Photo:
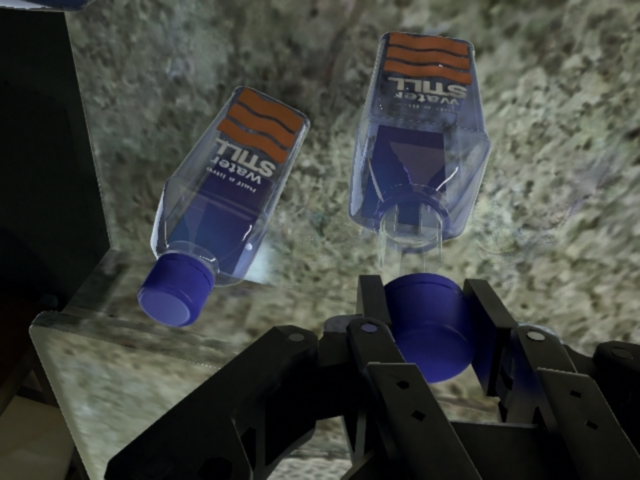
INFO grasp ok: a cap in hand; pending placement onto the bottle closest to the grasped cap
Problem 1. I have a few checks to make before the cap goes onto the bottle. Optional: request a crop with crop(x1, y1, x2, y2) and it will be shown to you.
crop(300, 180, 520, 400)
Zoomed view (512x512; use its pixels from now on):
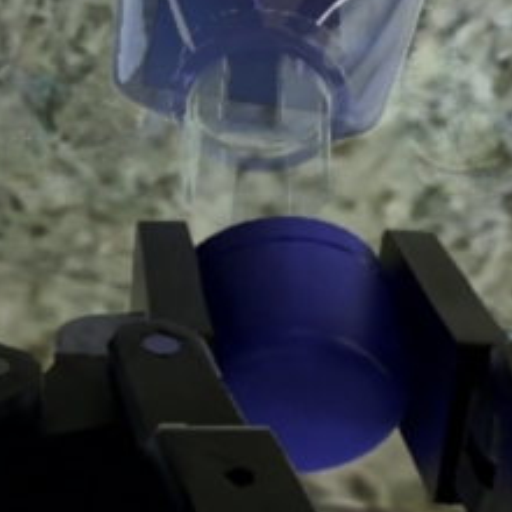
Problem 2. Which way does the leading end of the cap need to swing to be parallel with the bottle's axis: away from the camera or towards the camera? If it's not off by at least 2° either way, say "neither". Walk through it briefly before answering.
Leading end at [276, 293]
20 mm back along its center line: [292, 401]
If it were straight, that would be at [273, 401]
The difference has a component of 0.6 px towards the camera
At about 4.58 px/mm, that's 0.6 / 4.58 = 0.1 mm
Its rear end leans asin(0.1 / 20) = 0° that way
Answer: neither
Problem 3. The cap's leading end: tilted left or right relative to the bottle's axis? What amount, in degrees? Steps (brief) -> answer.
Leading end at [276, 293]
20 mm back along its center line: [292, 401]
If it were straight, that would be at [273, 401]
The difference has a component of 19.7 px right
At about 7.52 px/mm, that's 19.7 / 7.52 = 2.6 mm
Its rear end leans asin(2.6 / 20) = 7° that way, so its leading end points left
Answer: 7° left
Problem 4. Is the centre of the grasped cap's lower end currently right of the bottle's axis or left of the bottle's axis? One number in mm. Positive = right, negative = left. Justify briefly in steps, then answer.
Leading end at [276, 293], bottle at [255, 182]
Gap along the axis ≈ 25.1 mm
Pushed straight on, it lands at [280, 181]
Its miss has a component of 24.9 px right
Scale that way ≈ 6.12 px/mm
Offset = 24.9 / 6.12 = 4.1 mm
Answer: 4.1
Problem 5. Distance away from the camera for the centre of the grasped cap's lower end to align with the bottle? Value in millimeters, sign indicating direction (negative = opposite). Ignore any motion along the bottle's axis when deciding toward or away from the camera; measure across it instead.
0.4
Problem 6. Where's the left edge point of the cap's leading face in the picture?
[170, 296]
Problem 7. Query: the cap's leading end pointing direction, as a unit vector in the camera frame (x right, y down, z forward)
[0.05, -0.63, 0.77]
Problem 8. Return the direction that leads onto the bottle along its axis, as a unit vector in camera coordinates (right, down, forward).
[0.17, -0.64, 0.75]
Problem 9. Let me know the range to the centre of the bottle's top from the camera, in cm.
19.3 cm
